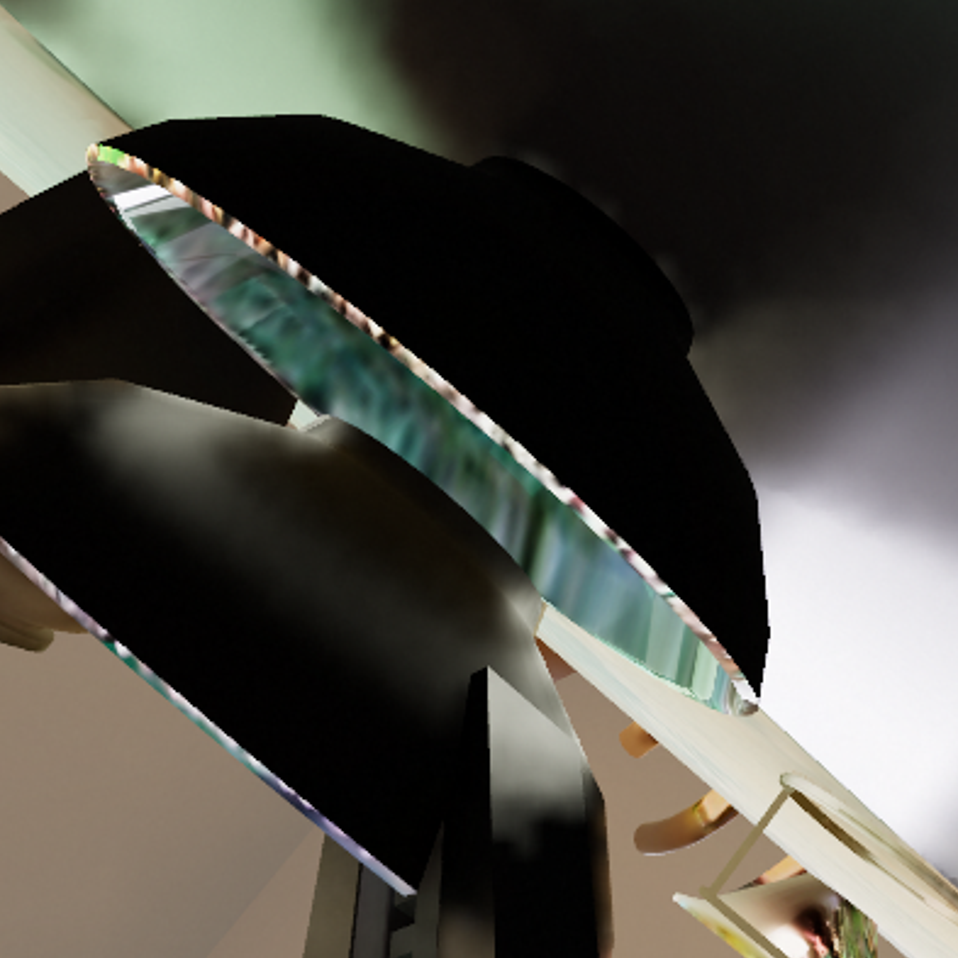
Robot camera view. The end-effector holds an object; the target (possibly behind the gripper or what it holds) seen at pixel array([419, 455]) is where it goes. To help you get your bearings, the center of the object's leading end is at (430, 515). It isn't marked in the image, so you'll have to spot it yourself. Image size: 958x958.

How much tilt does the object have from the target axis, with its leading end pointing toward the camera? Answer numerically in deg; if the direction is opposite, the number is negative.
-5

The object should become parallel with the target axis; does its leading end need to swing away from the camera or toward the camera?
toward

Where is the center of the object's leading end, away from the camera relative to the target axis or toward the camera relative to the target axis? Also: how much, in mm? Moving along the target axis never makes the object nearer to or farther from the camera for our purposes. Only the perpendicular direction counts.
Hard to tell from this view: somewhere between 12.0 mm toward and 2.0 mm toward. I'd look again from closer, or from another side.

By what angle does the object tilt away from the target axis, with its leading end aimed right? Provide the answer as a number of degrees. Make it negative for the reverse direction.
1

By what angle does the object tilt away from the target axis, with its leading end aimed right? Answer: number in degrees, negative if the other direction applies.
1
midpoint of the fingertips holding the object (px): (459, 753)
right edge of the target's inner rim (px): (715, 704)
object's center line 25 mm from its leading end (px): (262, 708)
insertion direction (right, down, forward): [0.64, -0.77, 0.07]
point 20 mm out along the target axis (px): (293, 605)
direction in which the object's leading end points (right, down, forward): [0.64, -0.75, 0.16]
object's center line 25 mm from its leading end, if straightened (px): (267, 710)
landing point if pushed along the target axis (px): (458, 482)
